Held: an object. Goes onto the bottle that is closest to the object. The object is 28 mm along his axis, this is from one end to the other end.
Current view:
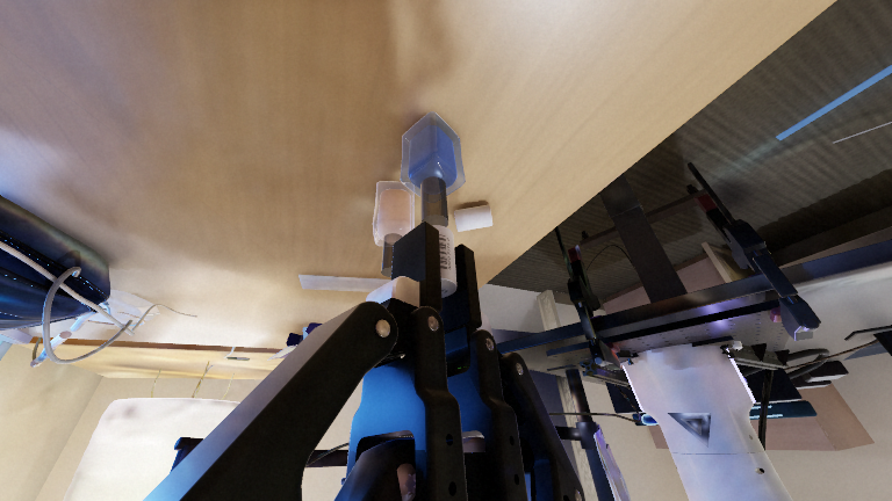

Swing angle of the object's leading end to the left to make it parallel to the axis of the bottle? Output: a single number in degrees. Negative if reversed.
1
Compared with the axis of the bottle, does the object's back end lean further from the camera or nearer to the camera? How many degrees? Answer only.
nearer, 4°
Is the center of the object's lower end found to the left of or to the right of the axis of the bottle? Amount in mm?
left, 0.2 mm
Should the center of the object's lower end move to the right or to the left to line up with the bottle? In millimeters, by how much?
right, 0.2 mm
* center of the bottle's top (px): (434, 223)
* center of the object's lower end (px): (435, 237)
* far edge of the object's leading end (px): (435, 248)
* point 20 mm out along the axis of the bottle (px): (436, 259)
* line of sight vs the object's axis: 51°
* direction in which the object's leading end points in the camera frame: [-0.05, -0.80, 0.59]
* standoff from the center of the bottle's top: 7.8 mm
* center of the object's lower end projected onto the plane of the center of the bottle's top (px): (434, 223)
